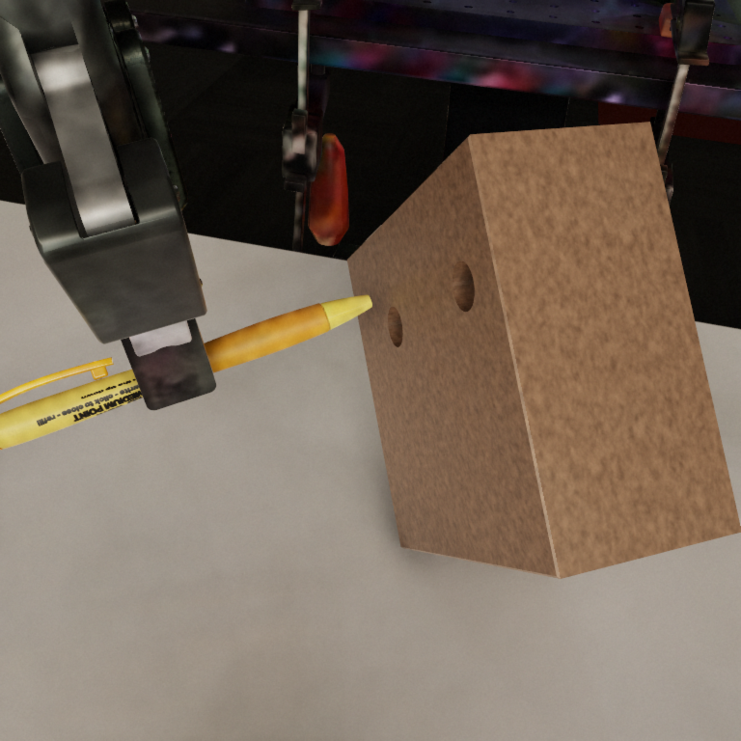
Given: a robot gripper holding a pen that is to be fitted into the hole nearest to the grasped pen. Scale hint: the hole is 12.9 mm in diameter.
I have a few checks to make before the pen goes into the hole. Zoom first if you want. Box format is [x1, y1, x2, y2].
[250, 170, 430, 350]
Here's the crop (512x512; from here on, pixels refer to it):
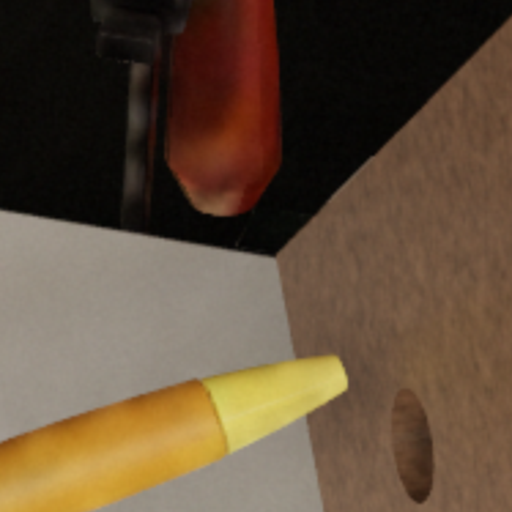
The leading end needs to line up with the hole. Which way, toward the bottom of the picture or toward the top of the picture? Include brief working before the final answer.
Leading end at [341, 371], hole at [412, 445]
Gap along the axis ≈ 5.0 mm
Pushed straight in, it lands at [383, 365]
Its miss has a component of 83.1 px toward the top of the picture
Scale that way ≈ 8.95 px/mm
Offset = 83.1 / 8.95 = 9.3 mm
Answer: down
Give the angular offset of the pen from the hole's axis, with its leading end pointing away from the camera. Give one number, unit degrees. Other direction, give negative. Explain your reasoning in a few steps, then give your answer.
If it were straight, the pen would be seen about 72° from end-on
It's seen about 79° from end-on
Its back end leans 79 - 72 = 7° further from the camera, so its leading end points nearer to the camera
Answer: -7
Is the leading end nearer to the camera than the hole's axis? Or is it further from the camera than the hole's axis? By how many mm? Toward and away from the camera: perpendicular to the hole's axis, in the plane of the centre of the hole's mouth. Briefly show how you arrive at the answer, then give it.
Leading end at [341, 371], hole at [412, 445]
Gap along the axis ≈ 5.0 mm
Pushed straight in, it lands at [383, 365]
Its miss has a component of 17.9 px further from the camera
Scale that way ≈ 3.01 px/mm
Offset = 17.9 / 3.01 = 5.9 mm
Answer: 5.9 mm further
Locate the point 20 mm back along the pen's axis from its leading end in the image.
[174, 430]
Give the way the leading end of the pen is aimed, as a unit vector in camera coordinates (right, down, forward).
[0.93, -0.34, 0.16]
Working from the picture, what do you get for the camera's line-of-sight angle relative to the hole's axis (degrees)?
70
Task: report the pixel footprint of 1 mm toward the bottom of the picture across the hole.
9.0
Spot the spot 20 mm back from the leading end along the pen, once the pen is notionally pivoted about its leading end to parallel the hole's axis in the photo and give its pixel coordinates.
[170, 393]
